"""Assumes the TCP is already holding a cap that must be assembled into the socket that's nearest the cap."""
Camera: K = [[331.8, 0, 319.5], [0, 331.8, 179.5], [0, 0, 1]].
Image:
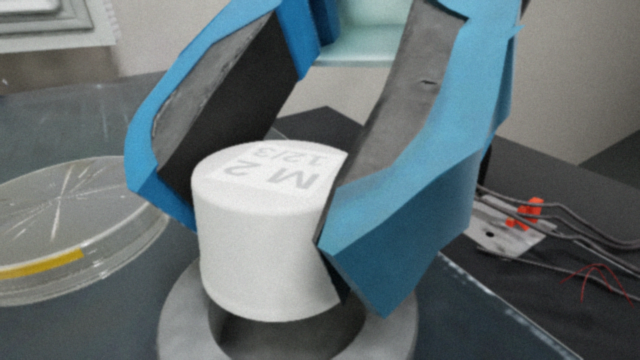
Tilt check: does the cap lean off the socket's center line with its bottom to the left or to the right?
left
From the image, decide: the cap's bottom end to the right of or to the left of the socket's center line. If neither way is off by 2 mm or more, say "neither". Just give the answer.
neither
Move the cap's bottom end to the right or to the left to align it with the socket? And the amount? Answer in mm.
1 mm right
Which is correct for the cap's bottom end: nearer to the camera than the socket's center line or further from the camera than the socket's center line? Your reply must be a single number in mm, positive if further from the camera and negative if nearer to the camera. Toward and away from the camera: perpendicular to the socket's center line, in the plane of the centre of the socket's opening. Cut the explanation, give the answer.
3
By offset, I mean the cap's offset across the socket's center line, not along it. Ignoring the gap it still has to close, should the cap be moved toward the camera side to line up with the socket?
Yes
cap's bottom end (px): (282, 258)
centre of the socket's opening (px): (289, 293)
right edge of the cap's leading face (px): (357, 251)
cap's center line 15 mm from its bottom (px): (281, 210)
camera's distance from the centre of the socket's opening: 9.7 cm
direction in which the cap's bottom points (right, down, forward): [-0.03, 0.90, 0.43]
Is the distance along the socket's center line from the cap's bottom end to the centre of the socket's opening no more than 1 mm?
no
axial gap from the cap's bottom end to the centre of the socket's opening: 10 mm
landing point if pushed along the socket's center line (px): (286, 284)
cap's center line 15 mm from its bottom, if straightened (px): (276, 213)
